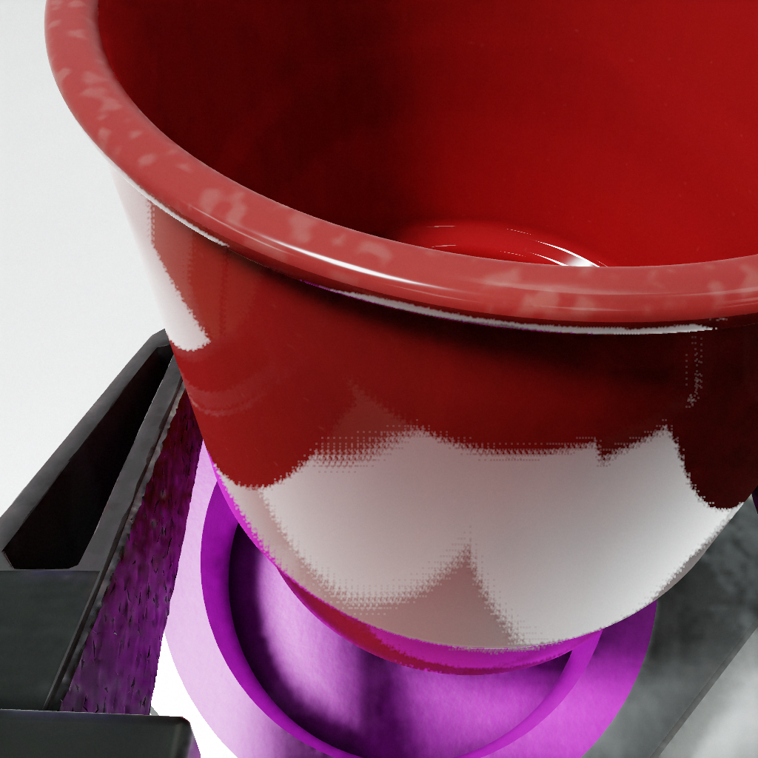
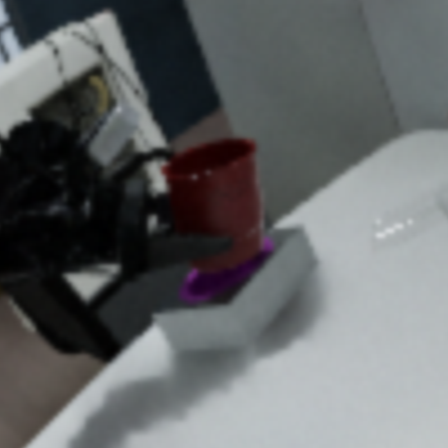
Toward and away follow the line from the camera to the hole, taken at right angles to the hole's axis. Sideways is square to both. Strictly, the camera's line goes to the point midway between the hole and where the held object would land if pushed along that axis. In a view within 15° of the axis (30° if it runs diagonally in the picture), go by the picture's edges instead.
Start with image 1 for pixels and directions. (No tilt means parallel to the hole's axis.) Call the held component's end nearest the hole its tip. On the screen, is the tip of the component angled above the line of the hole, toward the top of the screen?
No
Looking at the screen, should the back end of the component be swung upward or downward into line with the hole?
downward
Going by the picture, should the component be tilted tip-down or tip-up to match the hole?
tip-up
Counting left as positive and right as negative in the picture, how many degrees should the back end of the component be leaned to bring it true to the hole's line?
2°
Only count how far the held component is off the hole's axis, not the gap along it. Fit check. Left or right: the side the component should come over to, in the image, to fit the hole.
Left
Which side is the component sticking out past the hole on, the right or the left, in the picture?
right
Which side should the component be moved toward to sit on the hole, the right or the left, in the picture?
left
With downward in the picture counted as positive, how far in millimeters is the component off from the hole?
-8.3 mm
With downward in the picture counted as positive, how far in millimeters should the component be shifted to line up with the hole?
+8.3 mm
